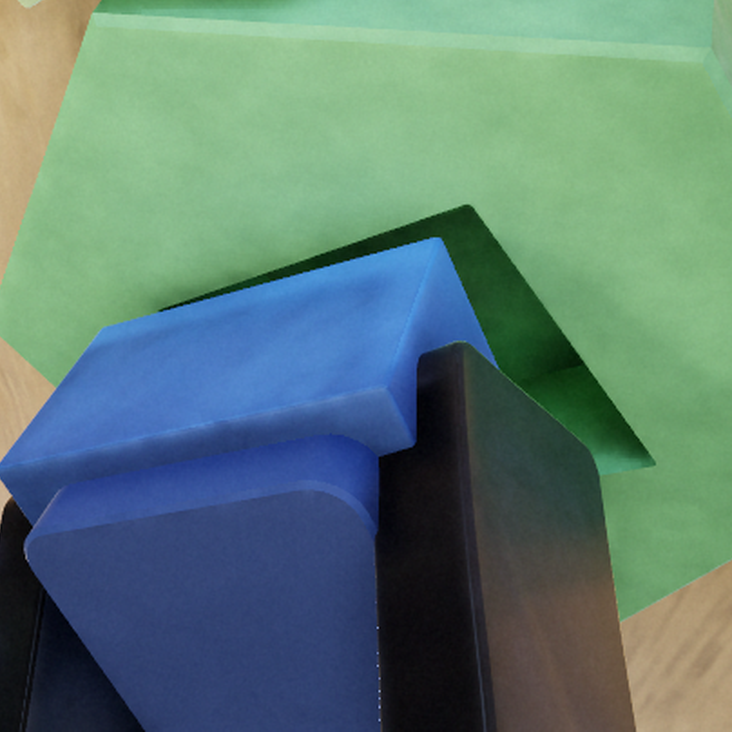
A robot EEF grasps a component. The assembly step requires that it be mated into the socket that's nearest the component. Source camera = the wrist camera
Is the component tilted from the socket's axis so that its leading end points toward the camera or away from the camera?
Away
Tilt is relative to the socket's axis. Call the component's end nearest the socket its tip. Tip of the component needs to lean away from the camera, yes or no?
No
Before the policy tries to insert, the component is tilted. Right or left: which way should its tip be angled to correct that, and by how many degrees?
Left, 3 degrees
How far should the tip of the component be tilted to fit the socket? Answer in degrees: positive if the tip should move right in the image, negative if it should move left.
-3°
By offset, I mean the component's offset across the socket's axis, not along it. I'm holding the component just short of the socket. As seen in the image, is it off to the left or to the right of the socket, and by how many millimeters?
To the left, 4.2 mm
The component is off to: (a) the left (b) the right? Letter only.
a
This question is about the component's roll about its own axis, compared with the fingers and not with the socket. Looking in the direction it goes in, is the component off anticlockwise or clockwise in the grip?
clockwise
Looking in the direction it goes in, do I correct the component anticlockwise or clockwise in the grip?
anticlockwise
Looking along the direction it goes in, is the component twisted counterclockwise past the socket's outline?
No.
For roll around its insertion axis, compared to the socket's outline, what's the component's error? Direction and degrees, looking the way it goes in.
Clockwise 7°
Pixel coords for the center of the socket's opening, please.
[402, 387]
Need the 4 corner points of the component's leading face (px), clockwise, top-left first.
[100, 327], [441, 234], [578, 548], [258, 590]
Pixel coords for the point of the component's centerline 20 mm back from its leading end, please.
[267, 610]
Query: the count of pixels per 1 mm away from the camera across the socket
6.9
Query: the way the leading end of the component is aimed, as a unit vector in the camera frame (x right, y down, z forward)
[0.27, -0.52, 0.81]
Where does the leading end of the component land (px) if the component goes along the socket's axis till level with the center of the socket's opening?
[356, 375]
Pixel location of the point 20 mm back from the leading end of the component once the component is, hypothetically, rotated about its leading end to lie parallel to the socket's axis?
[271, 648]
